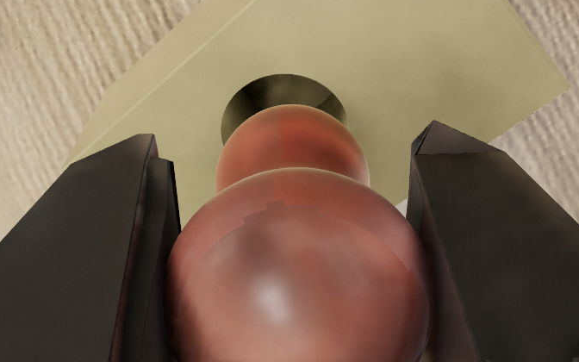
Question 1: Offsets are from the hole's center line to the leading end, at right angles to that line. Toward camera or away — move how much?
5.0 mm away from the camera.

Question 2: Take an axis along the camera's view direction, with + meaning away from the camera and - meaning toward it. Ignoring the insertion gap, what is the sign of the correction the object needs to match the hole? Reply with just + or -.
+

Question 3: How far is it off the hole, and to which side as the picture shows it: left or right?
1.5 mm to the right

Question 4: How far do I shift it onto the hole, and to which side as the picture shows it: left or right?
1.5 mm to the left

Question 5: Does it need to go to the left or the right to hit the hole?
left

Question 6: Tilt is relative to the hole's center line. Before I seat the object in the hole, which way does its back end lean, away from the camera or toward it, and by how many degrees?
Toward the camera, by 16.0 degrees.
